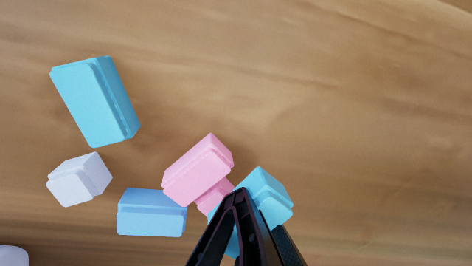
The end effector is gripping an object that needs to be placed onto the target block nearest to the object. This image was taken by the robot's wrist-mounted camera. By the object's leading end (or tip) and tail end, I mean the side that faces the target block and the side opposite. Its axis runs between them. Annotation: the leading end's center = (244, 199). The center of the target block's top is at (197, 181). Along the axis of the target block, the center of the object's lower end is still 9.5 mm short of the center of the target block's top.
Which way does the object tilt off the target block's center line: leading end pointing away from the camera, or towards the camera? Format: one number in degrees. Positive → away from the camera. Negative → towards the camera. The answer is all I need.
-1
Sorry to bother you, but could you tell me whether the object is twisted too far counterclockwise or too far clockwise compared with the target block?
Counterclockwise
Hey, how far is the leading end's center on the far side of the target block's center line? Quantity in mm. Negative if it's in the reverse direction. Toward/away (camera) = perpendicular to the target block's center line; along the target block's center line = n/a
+8.9
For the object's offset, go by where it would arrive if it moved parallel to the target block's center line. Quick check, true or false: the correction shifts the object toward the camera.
True
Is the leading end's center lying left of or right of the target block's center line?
Right
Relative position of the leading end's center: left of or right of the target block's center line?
Right
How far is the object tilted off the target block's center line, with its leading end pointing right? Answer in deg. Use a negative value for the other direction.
-1
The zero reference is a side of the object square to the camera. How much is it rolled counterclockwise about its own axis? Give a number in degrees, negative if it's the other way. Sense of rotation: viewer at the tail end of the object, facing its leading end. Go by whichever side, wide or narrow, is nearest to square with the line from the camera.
+34
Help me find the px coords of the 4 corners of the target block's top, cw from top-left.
(160, 191), (211, 150), (233, 170), (184, 209)
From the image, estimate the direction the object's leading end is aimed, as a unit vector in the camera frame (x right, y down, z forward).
[-0.14, -0.41, 0.90]
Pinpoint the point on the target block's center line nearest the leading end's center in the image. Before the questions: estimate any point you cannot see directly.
(196, 192)
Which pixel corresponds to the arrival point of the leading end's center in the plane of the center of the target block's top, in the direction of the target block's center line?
(242, 188)
